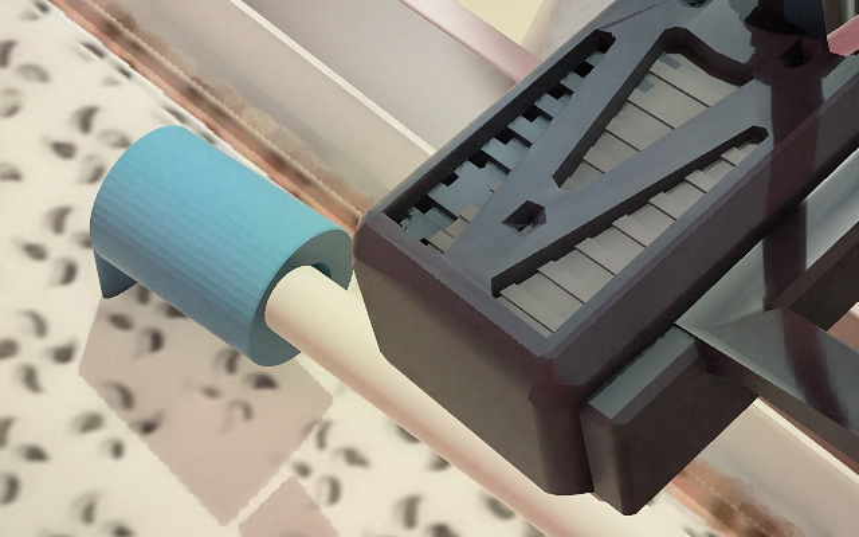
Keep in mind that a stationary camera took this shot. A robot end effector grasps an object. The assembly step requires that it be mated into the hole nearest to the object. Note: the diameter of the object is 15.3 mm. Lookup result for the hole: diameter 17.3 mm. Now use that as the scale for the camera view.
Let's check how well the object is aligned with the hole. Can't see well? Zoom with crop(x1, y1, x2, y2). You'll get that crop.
crop(160, 140, 520, 500)
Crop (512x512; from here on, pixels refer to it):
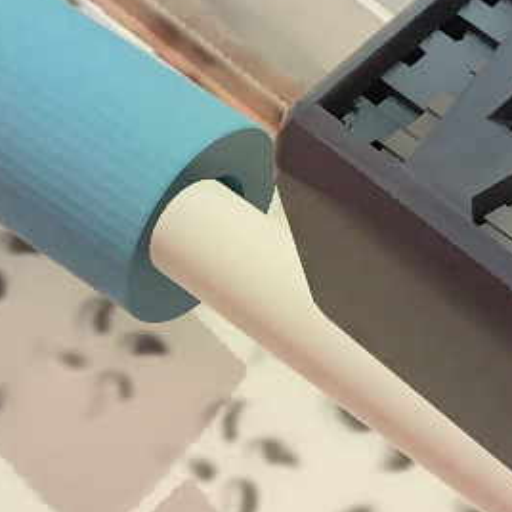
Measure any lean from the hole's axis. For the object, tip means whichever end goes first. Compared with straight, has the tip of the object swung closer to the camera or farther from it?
farther
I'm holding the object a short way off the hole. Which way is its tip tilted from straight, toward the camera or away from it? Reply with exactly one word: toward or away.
away
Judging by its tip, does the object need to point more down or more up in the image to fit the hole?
down
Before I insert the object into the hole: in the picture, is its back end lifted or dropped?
Dropped
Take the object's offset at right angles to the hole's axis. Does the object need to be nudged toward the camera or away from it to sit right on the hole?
Away from it
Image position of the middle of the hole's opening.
(205, 226)
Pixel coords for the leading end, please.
(189, 226)
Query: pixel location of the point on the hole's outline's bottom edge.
(172, 275)
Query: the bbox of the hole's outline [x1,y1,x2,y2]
[165, 174, 243, 276]
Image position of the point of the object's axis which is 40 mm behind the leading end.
(386, 370)
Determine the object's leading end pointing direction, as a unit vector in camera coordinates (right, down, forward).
[-0.71, -0.49, 0.51]
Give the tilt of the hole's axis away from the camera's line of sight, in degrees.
63°
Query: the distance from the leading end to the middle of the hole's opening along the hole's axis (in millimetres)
2.5 mm
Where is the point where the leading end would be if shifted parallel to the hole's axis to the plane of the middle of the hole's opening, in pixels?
(176, 217)
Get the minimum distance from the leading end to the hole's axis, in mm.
9.1 mm
